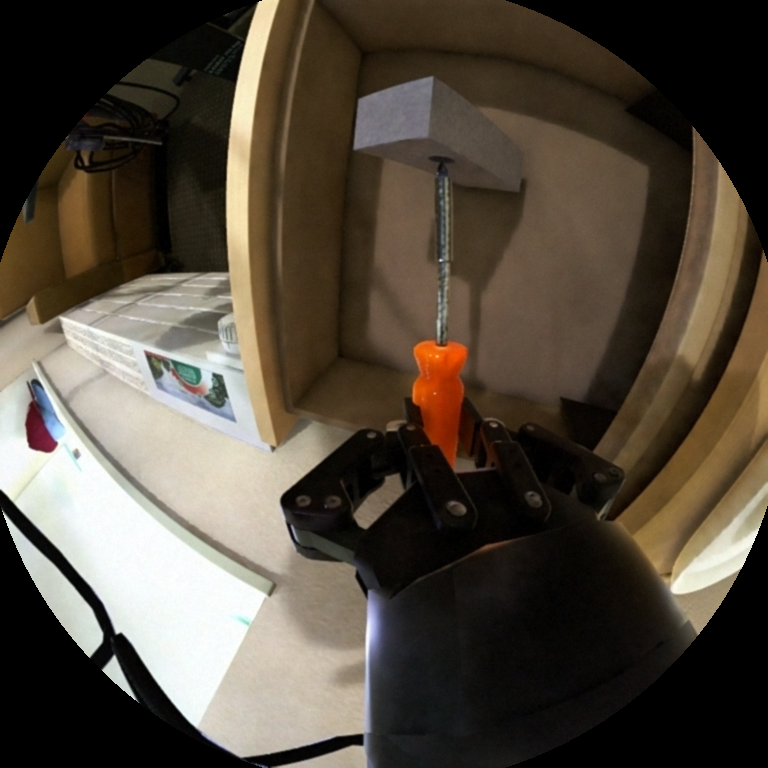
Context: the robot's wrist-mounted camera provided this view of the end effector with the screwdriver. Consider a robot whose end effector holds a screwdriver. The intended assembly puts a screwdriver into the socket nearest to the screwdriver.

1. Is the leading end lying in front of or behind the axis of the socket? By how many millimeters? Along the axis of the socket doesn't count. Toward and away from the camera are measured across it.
Hard to tell from this view: somewhere between 0.0 mm and 10.0 mm behind. A closer look or another angle would help.
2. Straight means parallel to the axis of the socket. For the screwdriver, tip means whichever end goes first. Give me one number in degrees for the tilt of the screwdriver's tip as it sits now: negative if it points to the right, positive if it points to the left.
+6.8°
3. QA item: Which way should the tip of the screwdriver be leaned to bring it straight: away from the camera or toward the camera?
The tip should be leaned 10.4° toward the camera.
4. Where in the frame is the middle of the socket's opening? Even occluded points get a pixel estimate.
(441, 159)
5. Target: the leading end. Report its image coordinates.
(442, 161)
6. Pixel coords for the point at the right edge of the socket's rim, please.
(456, 161)
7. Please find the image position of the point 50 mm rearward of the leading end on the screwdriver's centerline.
(444, 247)
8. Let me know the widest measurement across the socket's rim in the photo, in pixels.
28 px
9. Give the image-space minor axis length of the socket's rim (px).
6 px
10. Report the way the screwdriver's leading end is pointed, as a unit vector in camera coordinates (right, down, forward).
[-0.01, -0.93, -0.37]
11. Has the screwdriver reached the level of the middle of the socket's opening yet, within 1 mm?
Yes
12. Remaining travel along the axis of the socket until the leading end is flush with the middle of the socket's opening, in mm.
0.3 mm
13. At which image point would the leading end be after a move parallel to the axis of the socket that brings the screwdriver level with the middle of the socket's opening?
(442, 161)
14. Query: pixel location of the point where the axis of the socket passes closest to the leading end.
(441, 160)
